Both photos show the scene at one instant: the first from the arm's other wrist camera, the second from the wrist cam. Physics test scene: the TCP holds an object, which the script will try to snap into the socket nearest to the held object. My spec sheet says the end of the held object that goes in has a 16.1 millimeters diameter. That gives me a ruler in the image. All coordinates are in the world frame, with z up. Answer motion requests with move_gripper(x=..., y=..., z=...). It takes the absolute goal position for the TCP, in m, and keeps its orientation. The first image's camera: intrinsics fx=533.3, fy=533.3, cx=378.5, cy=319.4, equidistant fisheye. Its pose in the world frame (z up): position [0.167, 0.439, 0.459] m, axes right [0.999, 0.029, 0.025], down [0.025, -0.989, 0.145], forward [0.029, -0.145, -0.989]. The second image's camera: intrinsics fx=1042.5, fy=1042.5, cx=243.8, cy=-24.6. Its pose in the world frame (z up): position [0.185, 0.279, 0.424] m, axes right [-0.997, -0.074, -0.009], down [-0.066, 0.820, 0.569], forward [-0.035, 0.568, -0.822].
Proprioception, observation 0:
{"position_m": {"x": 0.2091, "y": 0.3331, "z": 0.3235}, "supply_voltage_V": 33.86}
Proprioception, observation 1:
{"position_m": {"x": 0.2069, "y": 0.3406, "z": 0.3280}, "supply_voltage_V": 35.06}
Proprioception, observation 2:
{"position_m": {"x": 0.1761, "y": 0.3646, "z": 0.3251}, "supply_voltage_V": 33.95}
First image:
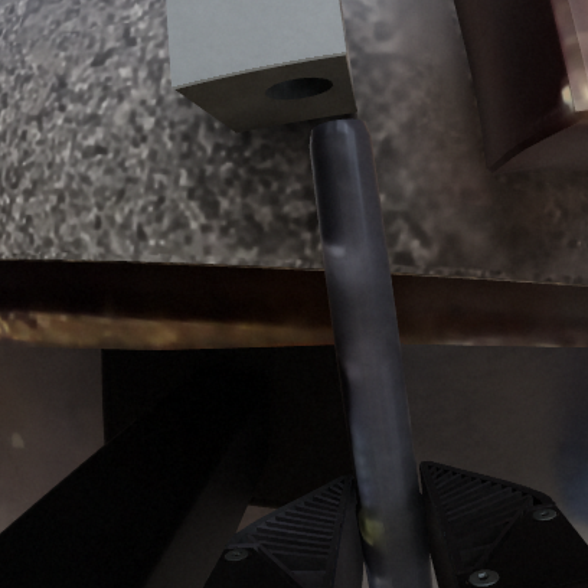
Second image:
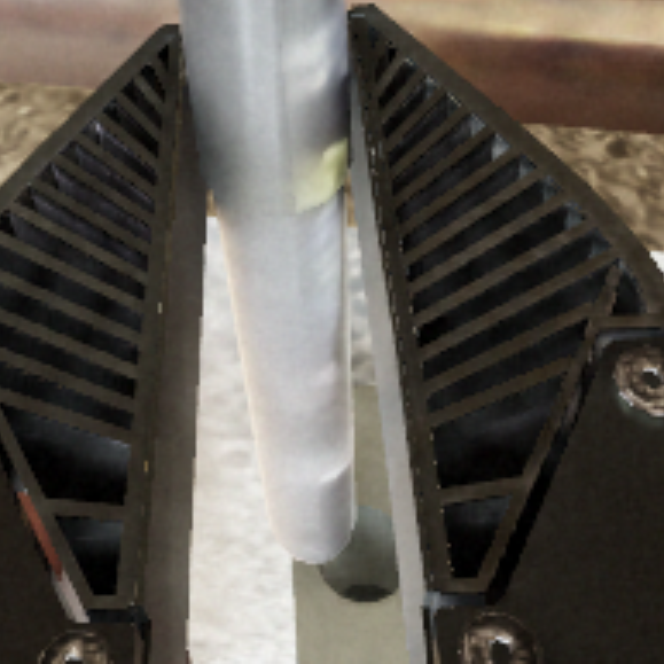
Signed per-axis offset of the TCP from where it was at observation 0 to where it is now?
{"x": -0.0330, "y": 0.0315, "z": 0.0016}

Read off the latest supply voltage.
33.95 V
